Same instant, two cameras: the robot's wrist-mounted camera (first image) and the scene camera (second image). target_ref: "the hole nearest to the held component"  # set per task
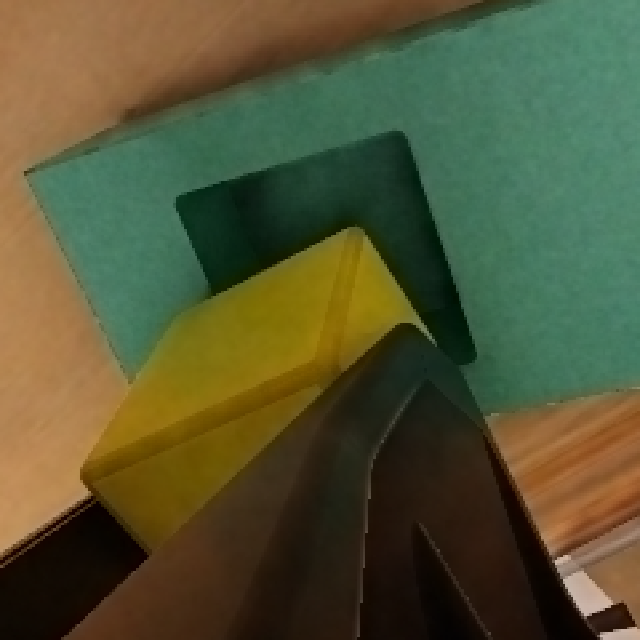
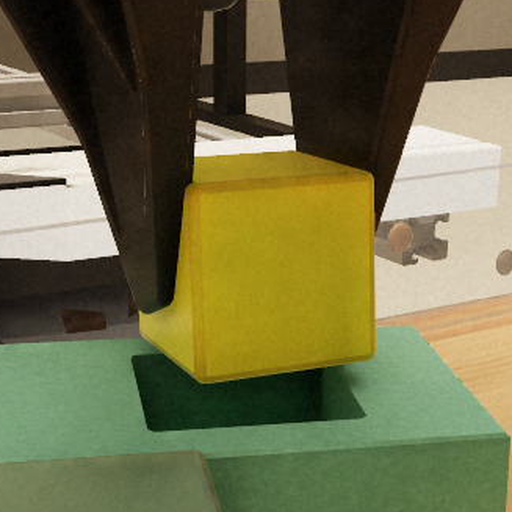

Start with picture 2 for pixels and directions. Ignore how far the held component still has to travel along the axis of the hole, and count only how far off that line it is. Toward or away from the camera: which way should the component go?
Toward the camera

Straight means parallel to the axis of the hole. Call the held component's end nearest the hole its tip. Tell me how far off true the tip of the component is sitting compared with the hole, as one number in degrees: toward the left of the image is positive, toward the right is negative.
-2°

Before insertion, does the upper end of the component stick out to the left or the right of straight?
left

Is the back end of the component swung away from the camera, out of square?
Yes

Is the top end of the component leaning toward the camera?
No

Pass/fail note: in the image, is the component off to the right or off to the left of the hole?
Off to the right

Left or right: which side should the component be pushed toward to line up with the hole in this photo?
left
